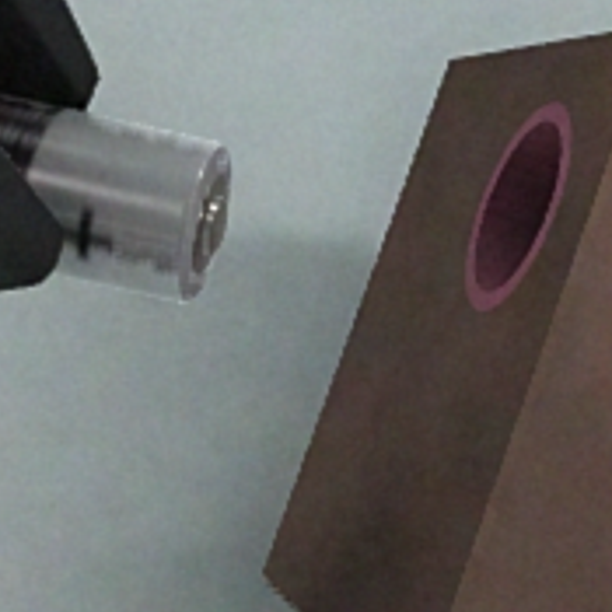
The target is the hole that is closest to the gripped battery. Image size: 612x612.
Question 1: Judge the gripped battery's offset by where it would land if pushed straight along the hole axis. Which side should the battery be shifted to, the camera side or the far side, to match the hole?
The far side, 1.4 mm.
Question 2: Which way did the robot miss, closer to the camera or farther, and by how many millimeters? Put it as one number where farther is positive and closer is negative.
-1.4 mm
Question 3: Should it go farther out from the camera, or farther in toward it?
Farther out from the camera, 1.4 mm.
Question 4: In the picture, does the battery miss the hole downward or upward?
It misses downward in the picture.
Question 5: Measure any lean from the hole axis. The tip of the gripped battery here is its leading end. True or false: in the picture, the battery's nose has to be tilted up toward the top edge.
False
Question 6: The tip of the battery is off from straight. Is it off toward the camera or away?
toward
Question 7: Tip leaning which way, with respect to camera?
Toward the camera.
